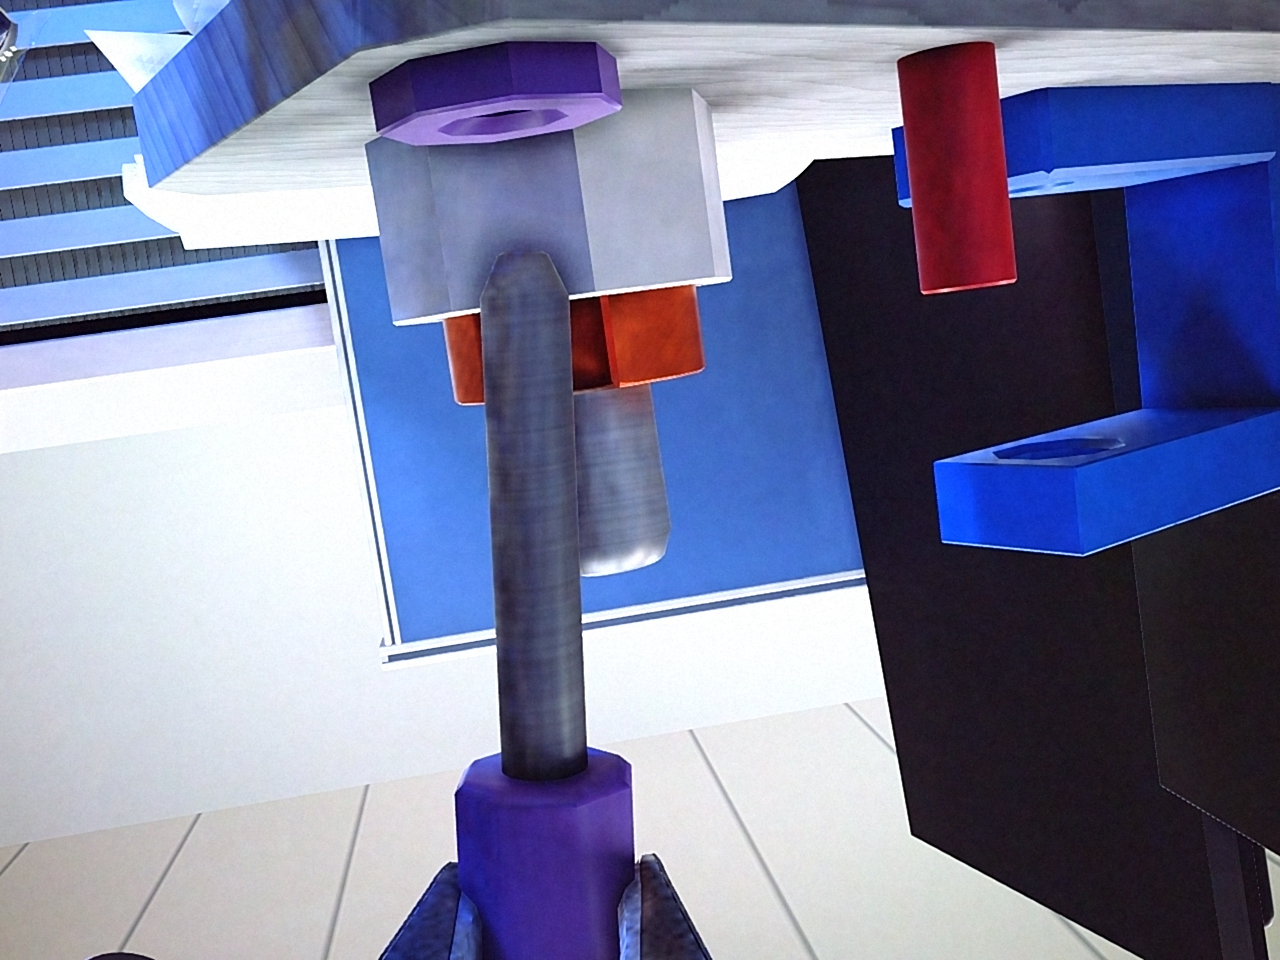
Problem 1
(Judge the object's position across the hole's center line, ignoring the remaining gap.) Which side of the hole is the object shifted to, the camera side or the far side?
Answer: The camera side, 1.7 mm.

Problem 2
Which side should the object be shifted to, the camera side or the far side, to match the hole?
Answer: The far side, 1.7 mm.

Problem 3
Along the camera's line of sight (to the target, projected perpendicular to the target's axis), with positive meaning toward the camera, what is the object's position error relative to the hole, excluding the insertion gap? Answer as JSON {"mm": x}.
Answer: {"mm": 1.7}

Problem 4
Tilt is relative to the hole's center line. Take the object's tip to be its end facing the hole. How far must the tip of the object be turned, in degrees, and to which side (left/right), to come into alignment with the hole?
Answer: 6 degrees, left

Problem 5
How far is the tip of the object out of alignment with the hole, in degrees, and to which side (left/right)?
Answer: 6 degrees, right

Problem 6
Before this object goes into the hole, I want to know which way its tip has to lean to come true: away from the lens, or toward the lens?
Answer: Toward the lens
